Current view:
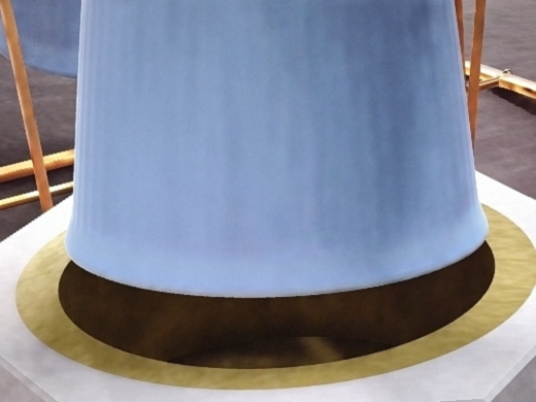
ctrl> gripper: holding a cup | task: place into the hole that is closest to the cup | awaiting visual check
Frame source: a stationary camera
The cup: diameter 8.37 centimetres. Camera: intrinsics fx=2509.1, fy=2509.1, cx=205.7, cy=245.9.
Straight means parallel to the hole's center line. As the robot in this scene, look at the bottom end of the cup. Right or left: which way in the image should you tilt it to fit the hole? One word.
right
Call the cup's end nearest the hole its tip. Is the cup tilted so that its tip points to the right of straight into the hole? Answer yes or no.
no
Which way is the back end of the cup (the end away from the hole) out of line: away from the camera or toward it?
Away from the camera
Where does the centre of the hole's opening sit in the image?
(275, 271)
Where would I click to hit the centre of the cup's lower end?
(275, 235)
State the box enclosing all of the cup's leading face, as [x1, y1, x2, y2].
[64, 181, 488, 298]
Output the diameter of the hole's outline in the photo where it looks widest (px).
437 px
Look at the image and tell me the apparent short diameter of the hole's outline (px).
179 px
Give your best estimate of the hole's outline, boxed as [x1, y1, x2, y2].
[58, 188, 493, 368]
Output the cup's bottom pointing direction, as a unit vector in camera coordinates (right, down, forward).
[0.04, 0.96, 0.28]
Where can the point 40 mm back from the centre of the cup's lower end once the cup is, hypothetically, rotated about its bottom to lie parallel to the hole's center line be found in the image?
(262, 44)
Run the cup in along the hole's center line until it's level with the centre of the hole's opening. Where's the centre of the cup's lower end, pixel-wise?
(278, 271)
